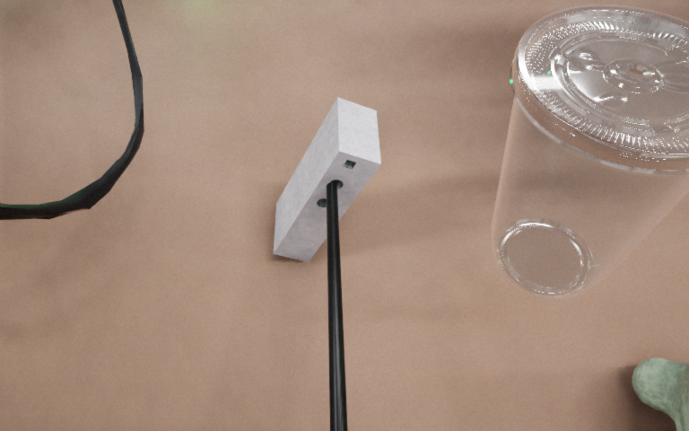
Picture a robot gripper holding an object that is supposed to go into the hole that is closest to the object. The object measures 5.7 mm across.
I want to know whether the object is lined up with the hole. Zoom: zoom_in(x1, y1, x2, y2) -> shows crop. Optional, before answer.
zoom_in(280, 150, 380, 250)
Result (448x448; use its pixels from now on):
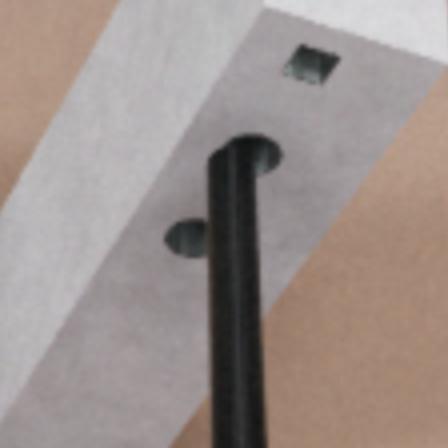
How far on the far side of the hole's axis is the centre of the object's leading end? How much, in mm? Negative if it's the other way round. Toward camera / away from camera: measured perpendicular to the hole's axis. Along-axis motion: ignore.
-2.0
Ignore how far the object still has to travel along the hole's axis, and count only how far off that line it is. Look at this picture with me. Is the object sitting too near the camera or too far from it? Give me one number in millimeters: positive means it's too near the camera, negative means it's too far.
+2.0 mm
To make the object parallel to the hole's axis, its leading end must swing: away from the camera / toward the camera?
Toward
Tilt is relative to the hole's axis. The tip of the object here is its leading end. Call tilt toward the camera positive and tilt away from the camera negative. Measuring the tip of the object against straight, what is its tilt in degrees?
-13.3°
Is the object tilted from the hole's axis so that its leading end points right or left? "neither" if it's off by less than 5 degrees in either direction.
neither
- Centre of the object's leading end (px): [230, 166]
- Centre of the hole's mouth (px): [250, 155]
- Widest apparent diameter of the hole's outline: 58 px
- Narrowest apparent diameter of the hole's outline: 39 px
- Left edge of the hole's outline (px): [221, 155]
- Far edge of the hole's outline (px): [251, 174]
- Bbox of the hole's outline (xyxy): [222, 135, 279, 174]
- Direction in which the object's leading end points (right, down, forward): [-0.04, -0.62, 0.78]
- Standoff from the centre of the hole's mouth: 3.5 mm
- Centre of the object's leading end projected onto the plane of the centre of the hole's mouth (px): [230, 144]
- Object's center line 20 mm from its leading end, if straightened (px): [233, 303]
